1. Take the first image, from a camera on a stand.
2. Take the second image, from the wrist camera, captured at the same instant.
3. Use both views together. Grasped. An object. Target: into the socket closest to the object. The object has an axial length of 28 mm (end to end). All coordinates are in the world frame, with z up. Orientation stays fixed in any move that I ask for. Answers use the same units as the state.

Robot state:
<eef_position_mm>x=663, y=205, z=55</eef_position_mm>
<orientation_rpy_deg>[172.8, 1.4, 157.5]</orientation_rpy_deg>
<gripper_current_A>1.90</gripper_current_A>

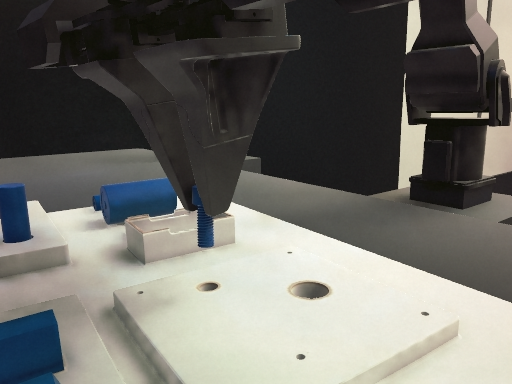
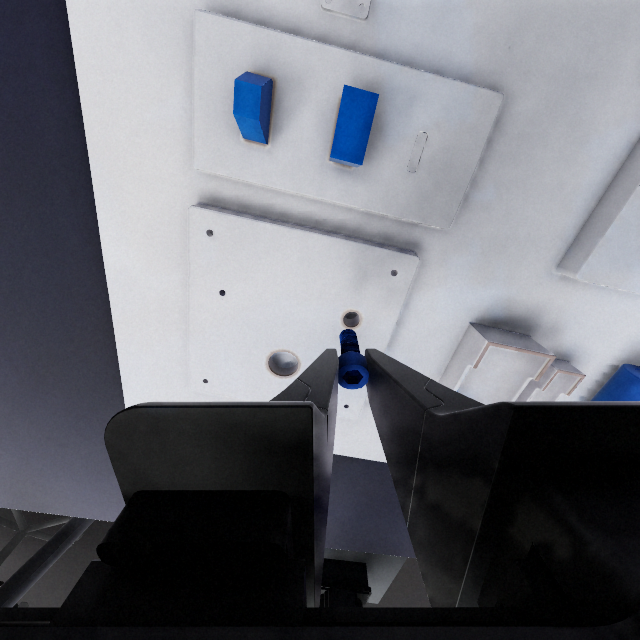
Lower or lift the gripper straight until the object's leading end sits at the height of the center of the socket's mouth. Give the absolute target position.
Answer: x=663, y=205, z=32
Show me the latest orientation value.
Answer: [172.8, 1.4, 157.5]
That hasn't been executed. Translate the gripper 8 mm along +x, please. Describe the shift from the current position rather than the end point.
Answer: x=8, y=0, z=0
